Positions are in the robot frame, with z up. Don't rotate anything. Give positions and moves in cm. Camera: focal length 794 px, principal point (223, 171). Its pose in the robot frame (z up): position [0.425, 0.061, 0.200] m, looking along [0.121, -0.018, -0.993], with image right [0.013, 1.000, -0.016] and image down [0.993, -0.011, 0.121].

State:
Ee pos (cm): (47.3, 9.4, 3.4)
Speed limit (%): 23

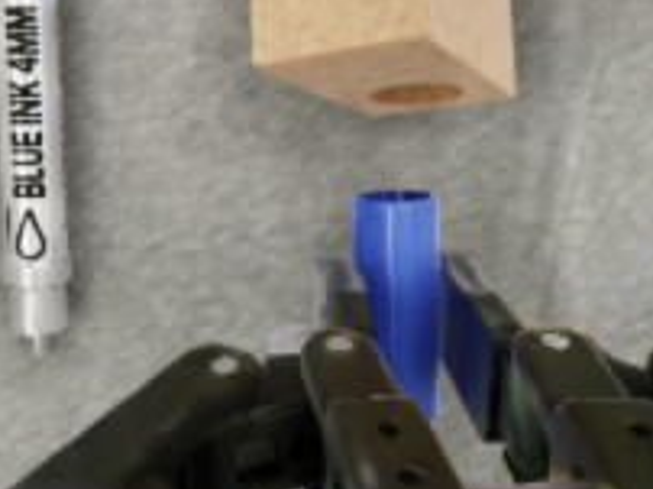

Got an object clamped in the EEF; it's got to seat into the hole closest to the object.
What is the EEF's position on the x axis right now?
47.3 cm
